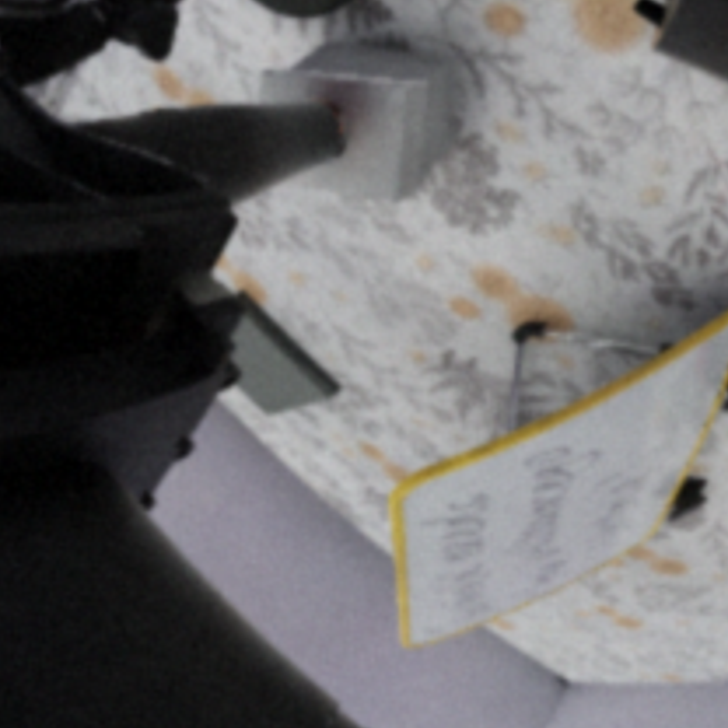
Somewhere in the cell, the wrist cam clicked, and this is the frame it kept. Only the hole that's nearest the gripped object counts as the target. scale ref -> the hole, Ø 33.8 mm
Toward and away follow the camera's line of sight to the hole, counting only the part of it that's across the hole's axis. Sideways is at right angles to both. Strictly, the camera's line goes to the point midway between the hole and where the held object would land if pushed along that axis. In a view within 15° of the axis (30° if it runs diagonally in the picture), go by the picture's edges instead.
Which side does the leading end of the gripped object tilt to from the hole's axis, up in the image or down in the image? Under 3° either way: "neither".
neither

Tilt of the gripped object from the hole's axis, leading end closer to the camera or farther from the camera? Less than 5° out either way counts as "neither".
neither

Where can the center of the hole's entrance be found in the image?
(317, 131)

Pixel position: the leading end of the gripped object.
(318, 131)

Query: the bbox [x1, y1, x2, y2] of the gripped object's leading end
[294, 104, 343, 157]

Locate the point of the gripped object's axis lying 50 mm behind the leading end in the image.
(268, 144)

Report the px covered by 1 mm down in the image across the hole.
2.0

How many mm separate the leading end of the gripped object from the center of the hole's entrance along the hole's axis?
Hard to tell at this size: roughly 0 to 7 mm. A closer look would help.

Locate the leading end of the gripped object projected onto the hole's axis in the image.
(315, 132)

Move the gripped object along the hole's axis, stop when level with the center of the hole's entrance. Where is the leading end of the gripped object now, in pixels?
(320, 130)
